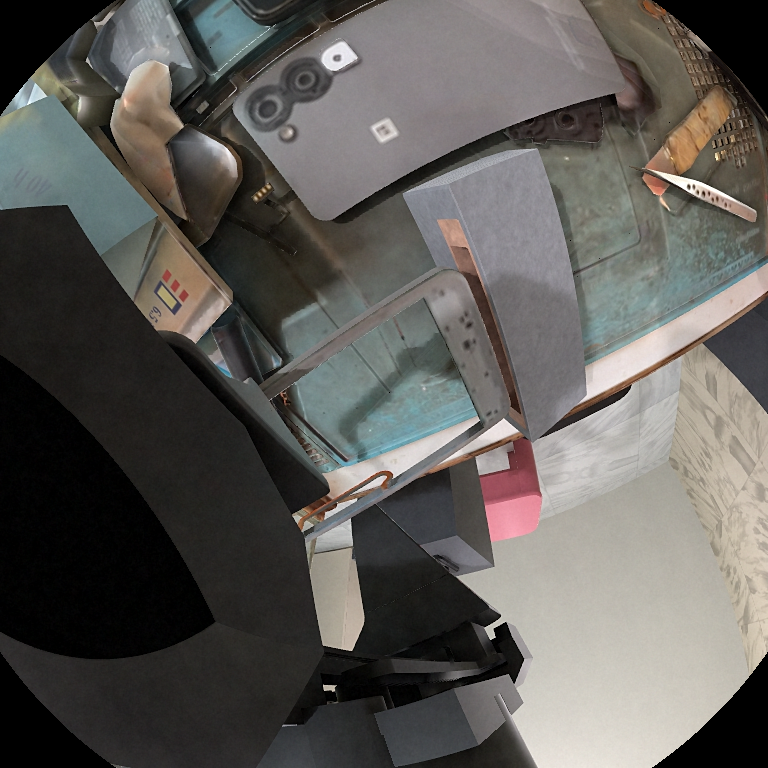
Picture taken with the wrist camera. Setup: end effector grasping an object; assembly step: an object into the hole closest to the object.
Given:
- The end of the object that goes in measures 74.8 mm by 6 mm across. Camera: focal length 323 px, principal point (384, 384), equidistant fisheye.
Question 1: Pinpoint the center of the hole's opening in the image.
(493, 341)

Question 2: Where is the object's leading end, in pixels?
(489, 345)

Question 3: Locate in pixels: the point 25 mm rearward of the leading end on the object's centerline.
(436, 382)

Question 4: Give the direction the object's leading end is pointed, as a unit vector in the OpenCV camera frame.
[0.83, -0.56, -0.02]

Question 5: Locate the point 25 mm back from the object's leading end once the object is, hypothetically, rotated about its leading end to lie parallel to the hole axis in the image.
(437, 382)

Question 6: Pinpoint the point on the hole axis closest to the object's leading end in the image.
(489, 344)

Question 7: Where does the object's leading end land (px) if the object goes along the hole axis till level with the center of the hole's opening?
(493, 342)

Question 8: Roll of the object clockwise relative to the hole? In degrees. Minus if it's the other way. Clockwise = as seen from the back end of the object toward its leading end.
1

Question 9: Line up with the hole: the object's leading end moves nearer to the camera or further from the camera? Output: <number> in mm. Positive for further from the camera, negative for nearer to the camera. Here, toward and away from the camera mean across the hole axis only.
-0.4

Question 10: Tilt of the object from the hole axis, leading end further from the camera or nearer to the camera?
nearer
